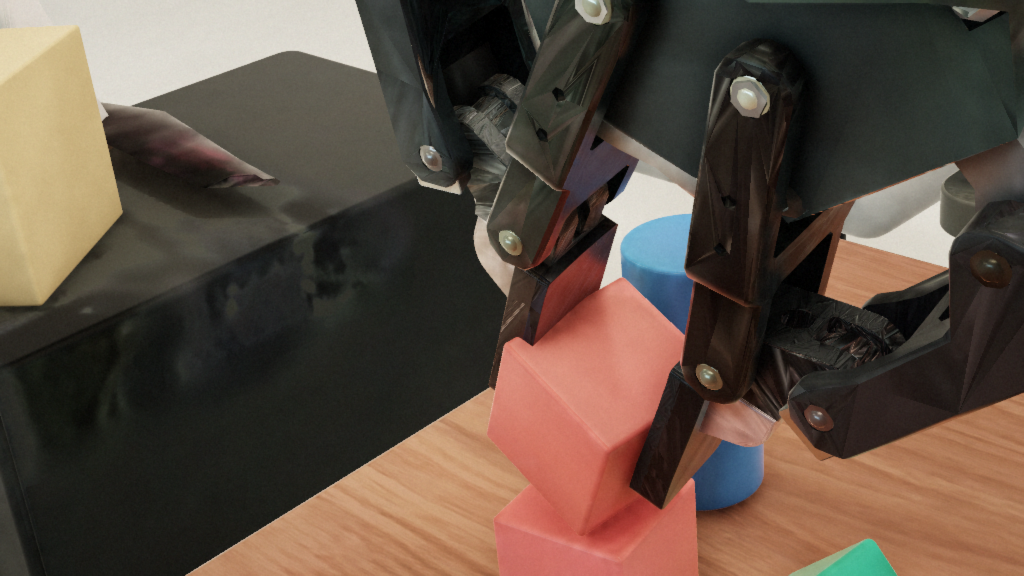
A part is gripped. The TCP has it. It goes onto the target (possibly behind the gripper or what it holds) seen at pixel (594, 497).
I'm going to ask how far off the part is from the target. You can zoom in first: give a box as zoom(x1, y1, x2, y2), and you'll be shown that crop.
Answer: zoom(410, 216, 770, 576)
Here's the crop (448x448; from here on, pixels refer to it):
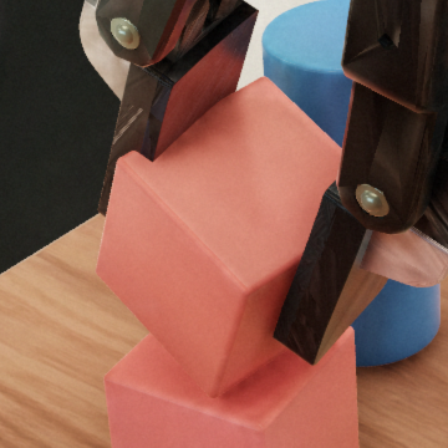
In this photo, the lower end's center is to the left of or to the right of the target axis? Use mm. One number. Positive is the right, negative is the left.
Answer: -0.4
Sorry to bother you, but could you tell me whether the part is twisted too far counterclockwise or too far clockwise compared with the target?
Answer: Clockwise
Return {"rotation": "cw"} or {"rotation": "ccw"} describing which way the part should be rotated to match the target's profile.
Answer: {"rotation": "ccw"}
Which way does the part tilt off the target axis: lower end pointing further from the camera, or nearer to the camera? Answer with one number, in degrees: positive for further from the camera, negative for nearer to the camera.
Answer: 22
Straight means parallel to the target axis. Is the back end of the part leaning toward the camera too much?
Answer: Yes
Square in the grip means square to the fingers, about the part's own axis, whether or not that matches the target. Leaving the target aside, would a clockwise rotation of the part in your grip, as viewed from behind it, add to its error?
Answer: Yes
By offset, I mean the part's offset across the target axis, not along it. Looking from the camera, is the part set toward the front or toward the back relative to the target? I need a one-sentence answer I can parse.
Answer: It is set toward the back.
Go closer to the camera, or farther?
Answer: Closer.
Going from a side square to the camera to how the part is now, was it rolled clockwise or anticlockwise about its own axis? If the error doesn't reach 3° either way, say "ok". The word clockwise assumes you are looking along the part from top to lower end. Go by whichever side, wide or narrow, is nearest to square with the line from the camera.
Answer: Clockwise
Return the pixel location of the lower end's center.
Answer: (222, 290)
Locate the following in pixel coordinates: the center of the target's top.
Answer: (229, 350)
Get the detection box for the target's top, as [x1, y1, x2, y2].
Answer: [99, 280, 357, 430]
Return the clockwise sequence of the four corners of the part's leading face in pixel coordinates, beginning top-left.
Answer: (91, 271), (232, 187), (352, 309), (211, 403)
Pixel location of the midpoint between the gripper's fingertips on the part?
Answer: (240, 253)
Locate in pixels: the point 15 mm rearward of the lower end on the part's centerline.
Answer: (239, 233)
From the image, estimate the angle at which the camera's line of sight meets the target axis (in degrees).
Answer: 54
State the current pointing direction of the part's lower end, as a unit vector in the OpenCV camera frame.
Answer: [-0.13, 0.65, 0.75]
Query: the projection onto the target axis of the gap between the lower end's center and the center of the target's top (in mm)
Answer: 10.0
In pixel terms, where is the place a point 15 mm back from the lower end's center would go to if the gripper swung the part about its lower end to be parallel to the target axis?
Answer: (215, 208)
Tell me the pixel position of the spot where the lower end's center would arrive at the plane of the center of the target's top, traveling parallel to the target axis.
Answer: (226, 343)
